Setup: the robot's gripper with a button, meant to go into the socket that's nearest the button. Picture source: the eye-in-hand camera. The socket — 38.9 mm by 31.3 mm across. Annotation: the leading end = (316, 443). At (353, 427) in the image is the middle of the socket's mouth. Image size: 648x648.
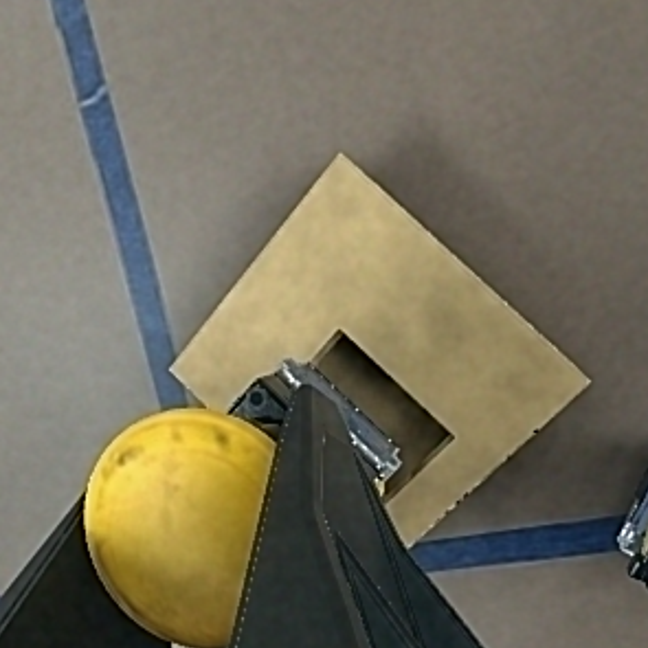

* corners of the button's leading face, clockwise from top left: (304, 357), (404, 451), (328, 527), (235, 436)
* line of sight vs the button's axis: 18 degrees
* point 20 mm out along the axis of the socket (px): (336, 443)
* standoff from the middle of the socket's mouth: 2.3 mm
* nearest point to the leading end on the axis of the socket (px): (352, 428)
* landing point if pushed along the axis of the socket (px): (318, 442)

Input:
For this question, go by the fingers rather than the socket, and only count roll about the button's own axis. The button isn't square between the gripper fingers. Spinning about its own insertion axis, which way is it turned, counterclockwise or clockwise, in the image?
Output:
counterclockwise

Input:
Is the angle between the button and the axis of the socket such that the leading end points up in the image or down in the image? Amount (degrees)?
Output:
1 degree down

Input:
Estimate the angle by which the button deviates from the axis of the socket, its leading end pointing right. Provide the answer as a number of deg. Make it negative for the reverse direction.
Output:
0

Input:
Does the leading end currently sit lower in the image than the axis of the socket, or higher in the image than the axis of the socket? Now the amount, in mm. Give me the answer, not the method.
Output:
4.4 mm lower

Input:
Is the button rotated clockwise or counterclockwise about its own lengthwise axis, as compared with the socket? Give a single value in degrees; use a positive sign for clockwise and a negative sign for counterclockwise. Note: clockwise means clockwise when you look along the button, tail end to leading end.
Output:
0
